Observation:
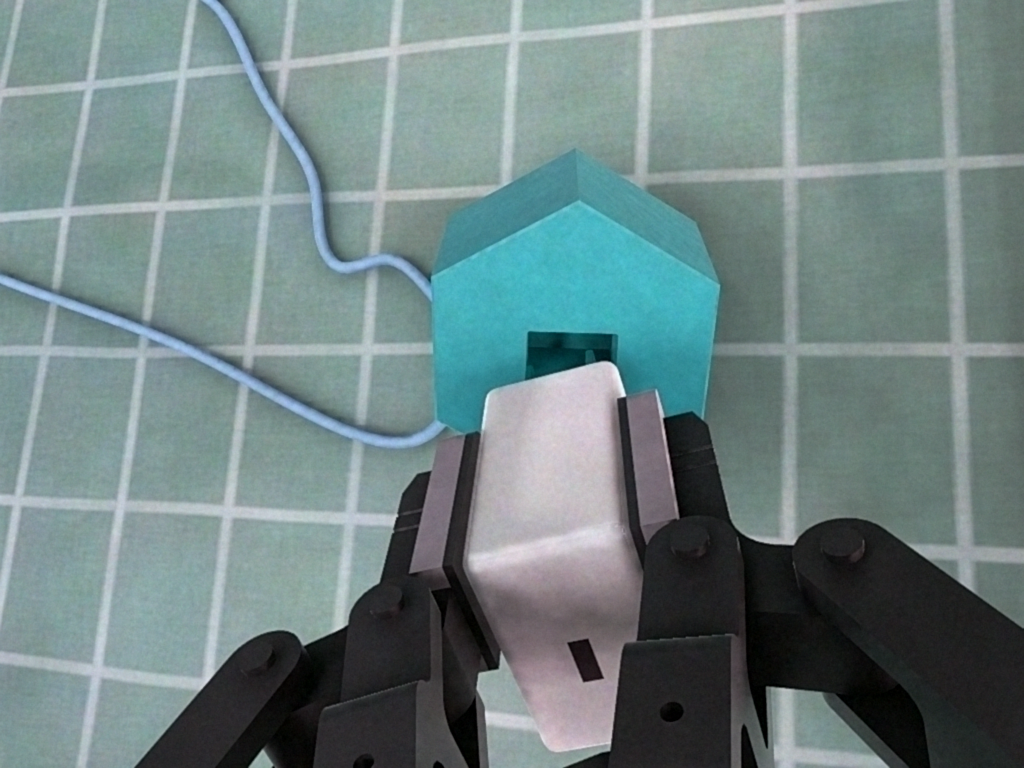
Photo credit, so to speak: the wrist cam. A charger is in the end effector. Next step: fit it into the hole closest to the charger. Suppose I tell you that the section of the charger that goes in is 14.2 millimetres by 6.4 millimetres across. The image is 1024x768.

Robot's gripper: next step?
Swing the charger's tail end 3 deg toward the camera, pivoting on its leading end. Roll it 19 deg clockwise, as seen from its tail end. Move the charger 1.8 mm right. Then push it straight in.

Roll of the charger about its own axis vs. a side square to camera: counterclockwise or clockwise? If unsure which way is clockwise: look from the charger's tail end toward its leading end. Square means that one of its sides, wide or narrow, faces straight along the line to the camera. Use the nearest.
counterclockwise

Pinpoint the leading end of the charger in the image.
(562, 370)

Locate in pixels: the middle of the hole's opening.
(571, 356)

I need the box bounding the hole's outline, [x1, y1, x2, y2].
[525, 331, 618, 381]

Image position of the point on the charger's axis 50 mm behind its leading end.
(560, 526)

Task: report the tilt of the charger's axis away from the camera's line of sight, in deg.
30 deg

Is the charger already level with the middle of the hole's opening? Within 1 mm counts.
no

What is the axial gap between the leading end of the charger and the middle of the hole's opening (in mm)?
5.1 mm
